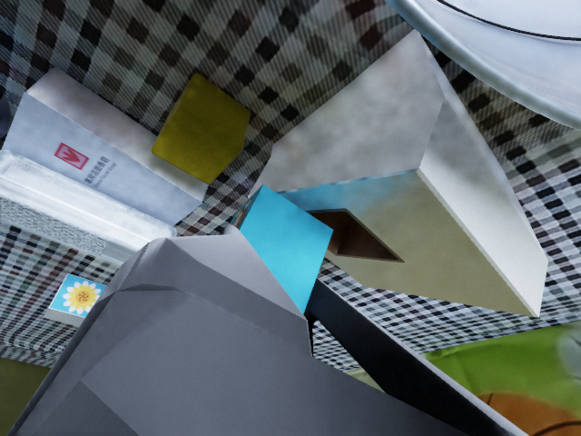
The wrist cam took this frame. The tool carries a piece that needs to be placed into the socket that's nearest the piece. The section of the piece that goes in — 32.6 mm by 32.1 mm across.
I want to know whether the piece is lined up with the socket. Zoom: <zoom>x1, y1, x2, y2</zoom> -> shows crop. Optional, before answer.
<zoom>140, 10, 470, 340</zoom>
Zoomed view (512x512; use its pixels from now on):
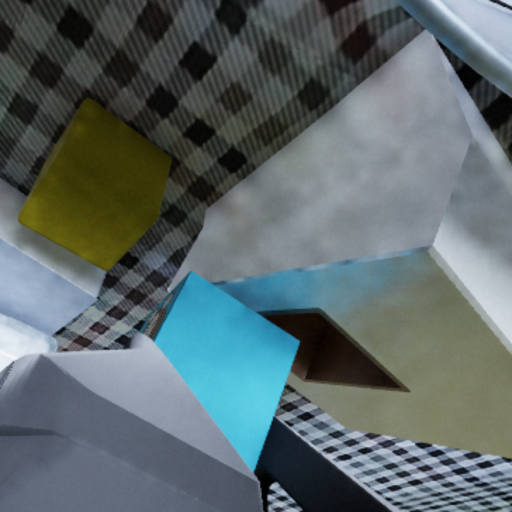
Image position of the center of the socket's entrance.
x=310, y=351
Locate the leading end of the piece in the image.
x=219, y=326
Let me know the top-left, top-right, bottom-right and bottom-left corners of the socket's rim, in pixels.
x=225, y=317, x=317, y=311, x=402, y=388, x=305, y=379
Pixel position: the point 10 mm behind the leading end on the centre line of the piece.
x=204, y=358
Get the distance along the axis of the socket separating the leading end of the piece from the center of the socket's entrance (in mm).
5.4
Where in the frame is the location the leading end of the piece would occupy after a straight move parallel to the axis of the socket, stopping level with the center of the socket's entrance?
x=228, y=309
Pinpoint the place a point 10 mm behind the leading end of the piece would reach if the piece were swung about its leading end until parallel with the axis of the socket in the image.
x=202, y=359
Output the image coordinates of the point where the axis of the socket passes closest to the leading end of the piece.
x=302, y=369
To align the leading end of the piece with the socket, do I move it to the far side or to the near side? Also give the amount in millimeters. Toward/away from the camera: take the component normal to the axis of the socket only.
2.6 mm to the far side
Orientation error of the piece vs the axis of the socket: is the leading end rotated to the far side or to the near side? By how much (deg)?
9 degrees to the far side
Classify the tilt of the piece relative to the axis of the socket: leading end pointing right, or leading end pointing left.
left
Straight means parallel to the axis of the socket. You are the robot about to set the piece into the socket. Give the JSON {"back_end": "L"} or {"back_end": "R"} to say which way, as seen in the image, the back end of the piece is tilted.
{"back_end": "R"}
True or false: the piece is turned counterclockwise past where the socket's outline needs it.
True
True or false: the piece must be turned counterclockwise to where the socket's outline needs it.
False
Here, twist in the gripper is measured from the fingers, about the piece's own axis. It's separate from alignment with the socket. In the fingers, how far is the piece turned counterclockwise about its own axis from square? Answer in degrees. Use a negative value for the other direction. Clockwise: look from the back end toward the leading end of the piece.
6
